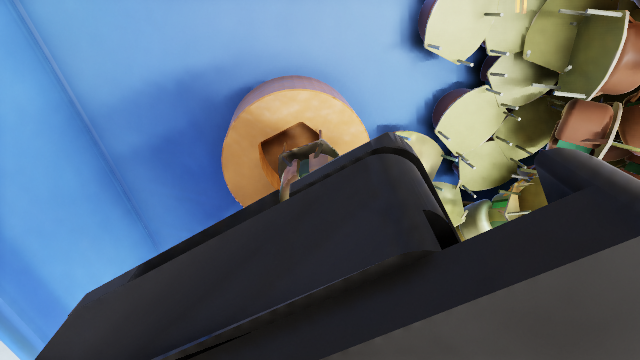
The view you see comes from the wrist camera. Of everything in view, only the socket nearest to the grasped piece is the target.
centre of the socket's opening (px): (298, 164)
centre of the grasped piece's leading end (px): (314, 165)
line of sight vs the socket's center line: 24.7°
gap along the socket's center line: 1.4 mm
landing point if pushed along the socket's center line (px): (314, 163)

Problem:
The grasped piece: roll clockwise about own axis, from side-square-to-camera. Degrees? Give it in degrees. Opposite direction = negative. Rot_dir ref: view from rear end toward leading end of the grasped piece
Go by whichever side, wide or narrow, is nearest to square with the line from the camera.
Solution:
-20.0
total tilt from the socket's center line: 6.5°
